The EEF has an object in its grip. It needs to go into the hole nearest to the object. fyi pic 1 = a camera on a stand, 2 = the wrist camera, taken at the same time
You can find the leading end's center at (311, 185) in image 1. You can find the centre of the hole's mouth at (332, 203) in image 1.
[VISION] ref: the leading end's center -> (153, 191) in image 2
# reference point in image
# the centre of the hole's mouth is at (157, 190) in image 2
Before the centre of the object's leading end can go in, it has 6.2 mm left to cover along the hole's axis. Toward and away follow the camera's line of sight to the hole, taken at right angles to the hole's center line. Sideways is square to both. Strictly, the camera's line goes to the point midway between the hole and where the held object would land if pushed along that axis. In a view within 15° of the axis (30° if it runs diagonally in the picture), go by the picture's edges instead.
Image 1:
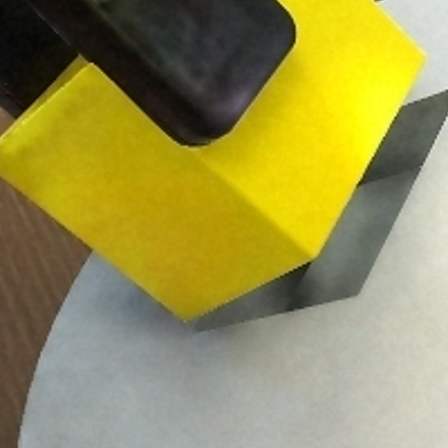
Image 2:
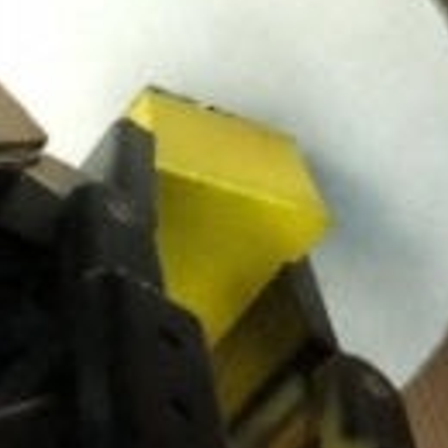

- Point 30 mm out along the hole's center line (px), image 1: (219, 67)
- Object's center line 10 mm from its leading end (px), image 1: (265, 142)
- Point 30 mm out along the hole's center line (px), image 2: (132, 238)
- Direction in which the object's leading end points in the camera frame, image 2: [0.03, -0.37, 0.93]
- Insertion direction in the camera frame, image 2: [0.19, -0.25, 0.95]
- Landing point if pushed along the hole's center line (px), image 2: (158, 182)
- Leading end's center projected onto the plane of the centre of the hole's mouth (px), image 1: (332, 210)
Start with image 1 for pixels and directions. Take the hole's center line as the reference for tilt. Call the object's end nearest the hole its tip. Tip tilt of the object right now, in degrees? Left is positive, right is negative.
-6°
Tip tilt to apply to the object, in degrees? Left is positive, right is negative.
+6°
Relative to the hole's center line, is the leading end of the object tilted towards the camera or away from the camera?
Towards
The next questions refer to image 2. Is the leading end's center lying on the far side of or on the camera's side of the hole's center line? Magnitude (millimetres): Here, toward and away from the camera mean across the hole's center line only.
1.6 mm to the camera's side
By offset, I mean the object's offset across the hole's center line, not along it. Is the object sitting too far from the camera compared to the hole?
No
